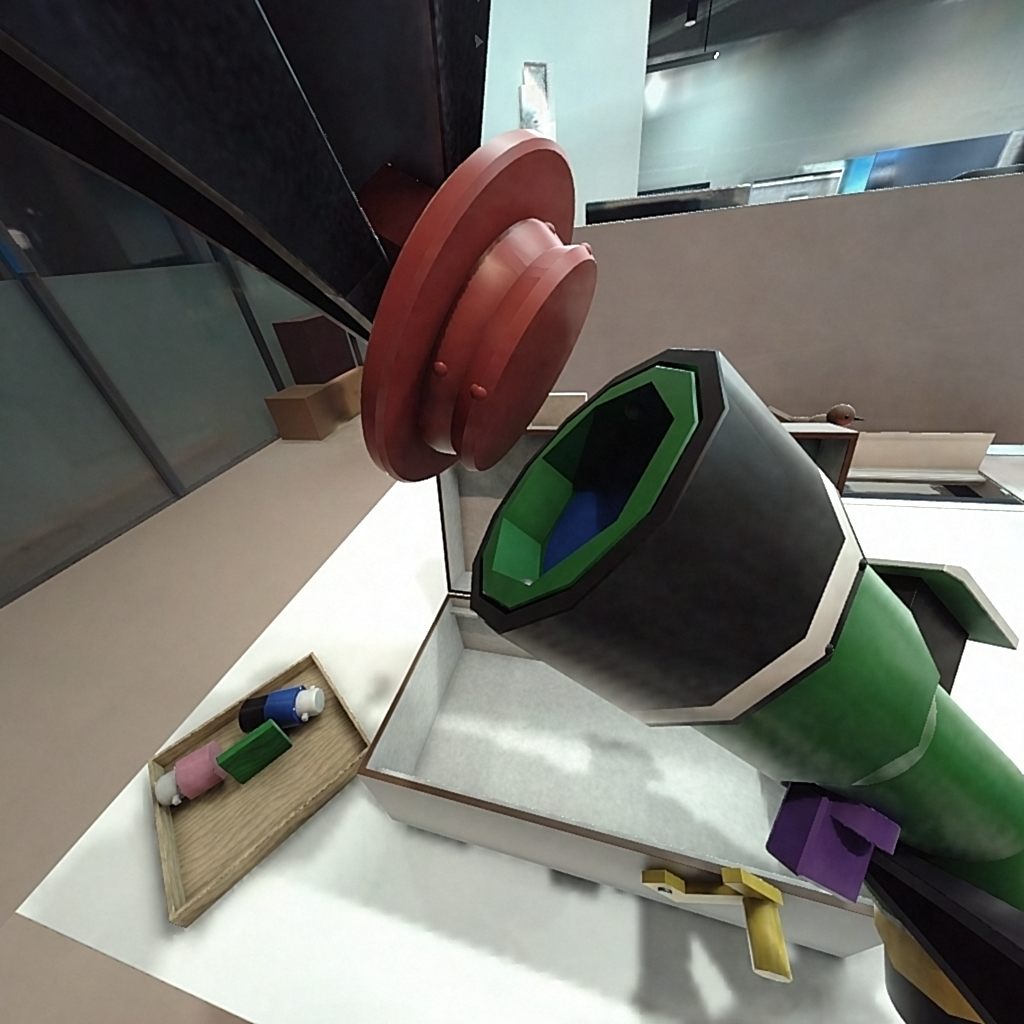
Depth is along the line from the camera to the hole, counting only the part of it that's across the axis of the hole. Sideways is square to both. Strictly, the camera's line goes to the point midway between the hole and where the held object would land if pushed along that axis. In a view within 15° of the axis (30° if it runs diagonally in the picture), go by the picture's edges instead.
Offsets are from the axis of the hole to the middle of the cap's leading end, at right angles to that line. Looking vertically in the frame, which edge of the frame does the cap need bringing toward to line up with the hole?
The bottom edge

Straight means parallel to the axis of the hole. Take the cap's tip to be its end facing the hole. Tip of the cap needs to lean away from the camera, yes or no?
Yes

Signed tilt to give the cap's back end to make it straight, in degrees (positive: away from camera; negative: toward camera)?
-22°

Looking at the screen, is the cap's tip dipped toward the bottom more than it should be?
No

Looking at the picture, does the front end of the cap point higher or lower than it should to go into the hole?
higher

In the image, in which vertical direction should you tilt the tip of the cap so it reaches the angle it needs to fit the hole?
Down
